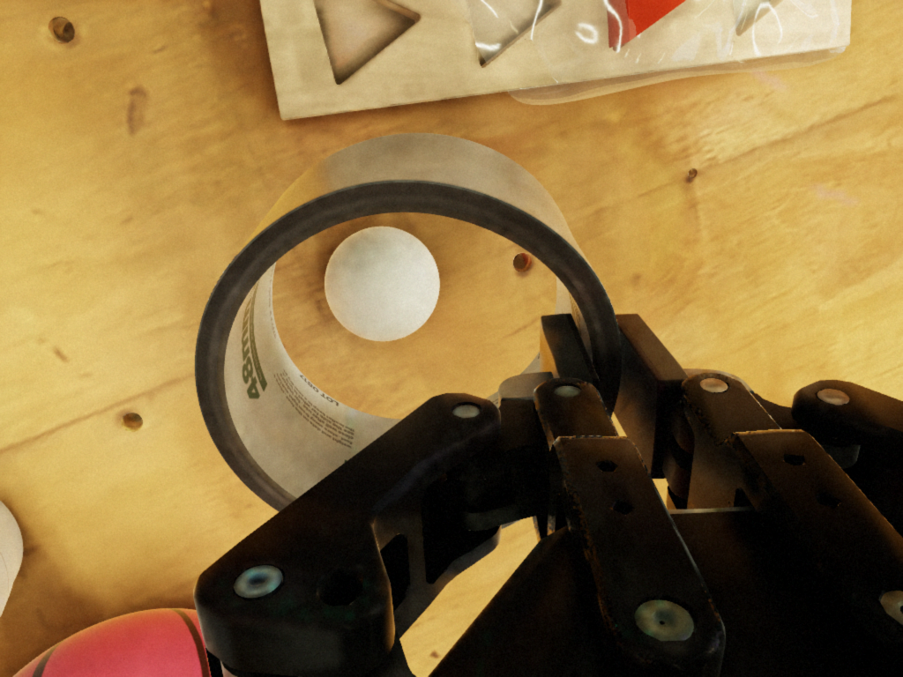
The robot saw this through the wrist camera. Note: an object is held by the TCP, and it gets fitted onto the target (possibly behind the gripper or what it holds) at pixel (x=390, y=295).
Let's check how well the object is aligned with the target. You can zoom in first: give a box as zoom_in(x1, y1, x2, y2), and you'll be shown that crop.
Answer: zoom_in(110, 80, 630, 600)
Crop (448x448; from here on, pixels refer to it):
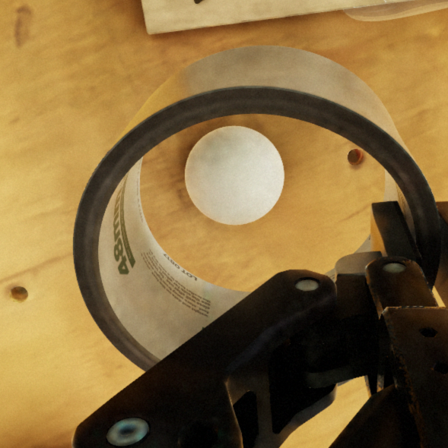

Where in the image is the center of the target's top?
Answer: (241, 185)

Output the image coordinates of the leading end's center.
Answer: (260, 187)

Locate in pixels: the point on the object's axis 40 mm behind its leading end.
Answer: (254, 247)

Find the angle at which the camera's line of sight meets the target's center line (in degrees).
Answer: 15 degrees

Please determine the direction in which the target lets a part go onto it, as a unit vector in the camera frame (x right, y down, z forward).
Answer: [-0.23, -0.26, 0.94]

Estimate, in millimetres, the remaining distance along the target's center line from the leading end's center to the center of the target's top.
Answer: Unclear when looking along the axis: roughly 27 to 52 mm. A side view would settle it.

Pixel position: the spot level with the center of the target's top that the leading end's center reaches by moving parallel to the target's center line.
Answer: (244, 167)

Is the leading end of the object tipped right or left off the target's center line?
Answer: right

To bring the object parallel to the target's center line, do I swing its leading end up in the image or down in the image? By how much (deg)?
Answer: down, 11 degrees

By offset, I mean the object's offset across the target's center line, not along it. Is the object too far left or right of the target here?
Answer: right

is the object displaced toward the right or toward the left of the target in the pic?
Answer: toward the right

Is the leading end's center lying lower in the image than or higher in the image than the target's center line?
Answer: higher
